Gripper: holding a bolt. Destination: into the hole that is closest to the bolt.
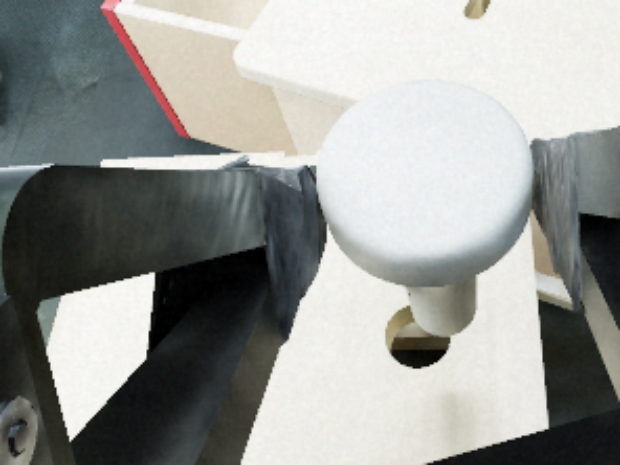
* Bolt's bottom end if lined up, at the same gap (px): (406, 288)
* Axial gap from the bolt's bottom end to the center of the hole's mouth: 28 mm
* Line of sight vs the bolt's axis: 24 degrees
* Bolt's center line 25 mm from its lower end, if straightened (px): (436, 253)
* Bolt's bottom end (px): (444, 306)
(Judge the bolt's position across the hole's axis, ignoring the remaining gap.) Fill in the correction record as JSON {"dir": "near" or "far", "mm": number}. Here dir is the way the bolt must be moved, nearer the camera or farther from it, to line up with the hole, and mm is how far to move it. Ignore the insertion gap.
{"dir": "far", "mm": 6}
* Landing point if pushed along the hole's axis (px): (451, 351)
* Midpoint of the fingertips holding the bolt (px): (426, 174)
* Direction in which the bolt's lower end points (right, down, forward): [0.12, 0.58, 0.81]
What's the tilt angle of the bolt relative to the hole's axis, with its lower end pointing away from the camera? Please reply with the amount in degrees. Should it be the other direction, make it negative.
-1
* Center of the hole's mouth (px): (417, 335)
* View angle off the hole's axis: 21 degrees
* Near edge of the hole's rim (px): (424, 367)
